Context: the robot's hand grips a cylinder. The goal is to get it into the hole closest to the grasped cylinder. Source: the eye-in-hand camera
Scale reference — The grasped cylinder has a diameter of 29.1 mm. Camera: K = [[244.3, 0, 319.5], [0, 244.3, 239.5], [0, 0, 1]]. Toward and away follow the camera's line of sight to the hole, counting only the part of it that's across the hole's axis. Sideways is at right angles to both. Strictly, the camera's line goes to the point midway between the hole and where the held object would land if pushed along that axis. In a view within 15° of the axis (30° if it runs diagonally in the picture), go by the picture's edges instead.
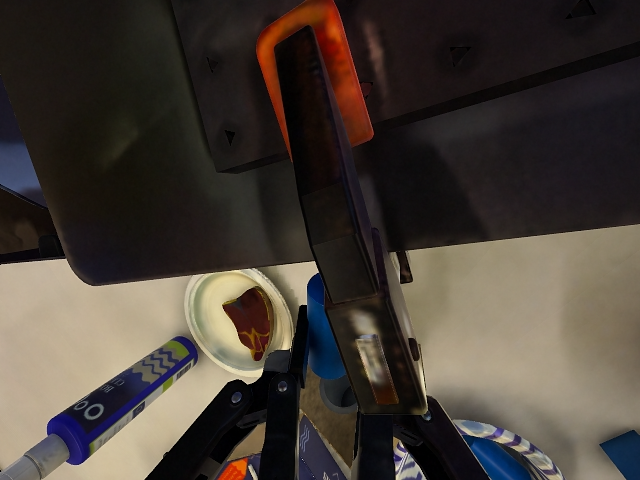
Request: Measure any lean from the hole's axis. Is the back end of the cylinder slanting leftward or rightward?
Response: It slants rightward.
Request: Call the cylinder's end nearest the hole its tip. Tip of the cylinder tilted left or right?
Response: Left
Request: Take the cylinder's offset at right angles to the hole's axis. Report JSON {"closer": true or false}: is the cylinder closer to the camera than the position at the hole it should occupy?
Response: {"closer": true}
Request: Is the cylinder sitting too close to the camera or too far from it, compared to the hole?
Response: Too close
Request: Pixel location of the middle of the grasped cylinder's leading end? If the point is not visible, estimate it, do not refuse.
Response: (329, 357)
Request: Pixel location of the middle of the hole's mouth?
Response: (344, 382)
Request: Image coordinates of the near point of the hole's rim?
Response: (357, 401)
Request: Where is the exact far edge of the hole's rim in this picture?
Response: (332, 366)
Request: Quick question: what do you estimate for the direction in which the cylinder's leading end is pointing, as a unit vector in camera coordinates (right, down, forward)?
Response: [-0.02, 0.86, 0.52]
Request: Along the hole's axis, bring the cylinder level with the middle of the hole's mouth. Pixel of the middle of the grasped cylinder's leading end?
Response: (347, 381)
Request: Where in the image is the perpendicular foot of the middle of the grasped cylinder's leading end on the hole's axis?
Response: (326, 358)
